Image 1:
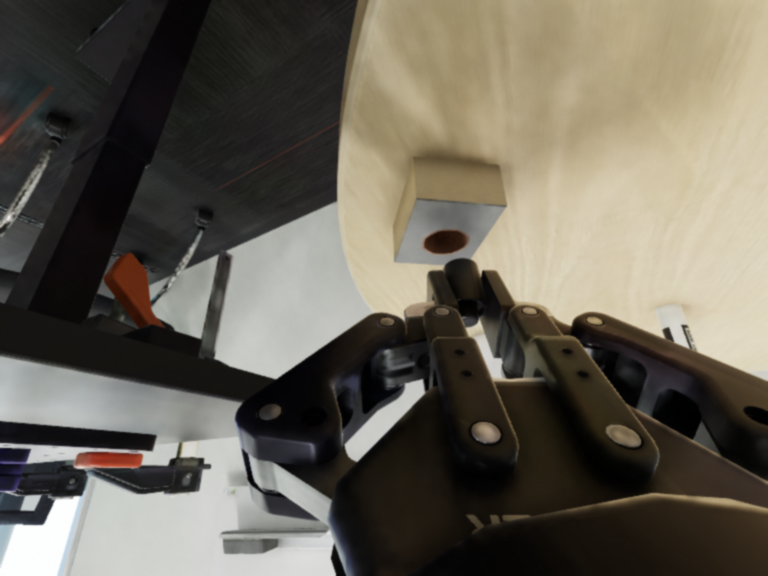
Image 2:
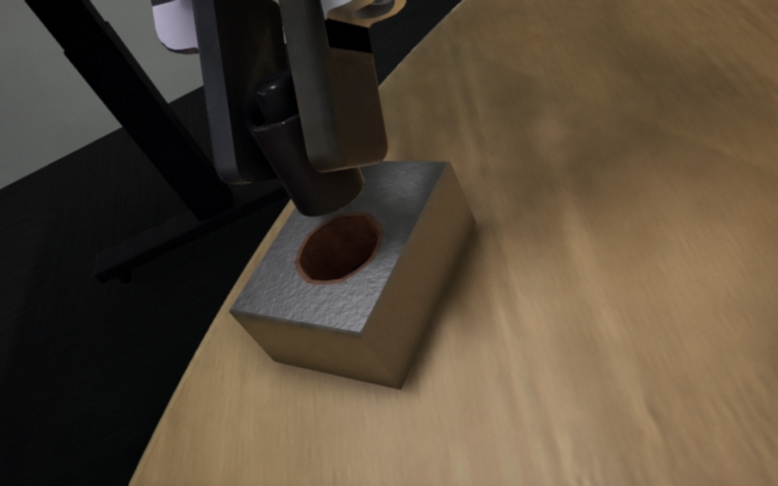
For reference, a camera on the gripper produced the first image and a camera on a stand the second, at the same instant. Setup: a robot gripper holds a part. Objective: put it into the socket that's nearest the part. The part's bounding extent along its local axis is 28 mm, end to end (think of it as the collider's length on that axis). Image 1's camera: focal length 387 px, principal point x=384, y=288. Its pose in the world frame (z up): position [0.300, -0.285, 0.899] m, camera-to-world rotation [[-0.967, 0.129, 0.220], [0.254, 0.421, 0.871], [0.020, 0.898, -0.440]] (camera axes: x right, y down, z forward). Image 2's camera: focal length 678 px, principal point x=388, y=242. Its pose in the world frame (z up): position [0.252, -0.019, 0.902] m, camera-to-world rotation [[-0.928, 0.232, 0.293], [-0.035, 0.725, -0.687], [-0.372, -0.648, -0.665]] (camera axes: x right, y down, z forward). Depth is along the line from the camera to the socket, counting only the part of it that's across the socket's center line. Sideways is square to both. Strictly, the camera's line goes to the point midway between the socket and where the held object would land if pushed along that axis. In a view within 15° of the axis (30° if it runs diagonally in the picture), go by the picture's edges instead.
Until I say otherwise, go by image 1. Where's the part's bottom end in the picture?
x=460, y=269

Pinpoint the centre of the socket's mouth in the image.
x=445, y=242

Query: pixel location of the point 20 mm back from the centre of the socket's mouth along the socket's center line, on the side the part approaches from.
x=449, y=280

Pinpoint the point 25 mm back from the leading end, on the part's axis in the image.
x=466, y=315

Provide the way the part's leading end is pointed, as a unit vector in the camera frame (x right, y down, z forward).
[0.02, -0.80, 0.60]

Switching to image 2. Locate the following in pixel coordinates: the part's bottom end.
x=331, y=195

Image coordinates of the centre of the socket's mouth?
x=338, y=246

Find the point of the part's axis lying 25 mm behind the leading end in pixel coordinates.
x=281, y=93

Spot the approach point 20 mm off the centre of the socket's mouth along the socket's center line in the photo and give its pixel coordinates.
x=299, y=187

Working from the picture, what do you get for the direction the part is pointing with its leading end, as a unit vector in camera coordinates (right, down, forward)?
[0.35, 0.78, 0.52]

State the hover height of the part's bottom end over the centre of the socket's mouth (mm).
15 mm

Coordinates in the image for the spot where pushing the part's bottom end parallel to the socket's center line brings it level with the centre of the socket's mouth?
x=359, y=241

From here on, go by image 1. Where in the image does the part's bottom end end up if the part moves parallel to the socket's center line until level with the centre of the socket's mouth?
x=456, y=240

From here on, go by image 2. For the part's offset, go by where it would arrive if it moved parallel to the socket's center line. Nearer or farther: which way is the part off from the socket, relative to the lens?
Nearer

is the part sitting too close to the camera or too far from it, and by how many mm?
too close to the camera, 2 mm

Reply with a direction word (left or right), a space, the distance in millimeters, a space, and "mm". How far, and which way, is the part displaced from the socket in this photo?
right 5 mm

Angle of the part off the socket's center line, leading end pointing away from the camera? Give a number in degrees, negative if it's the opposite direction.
-10
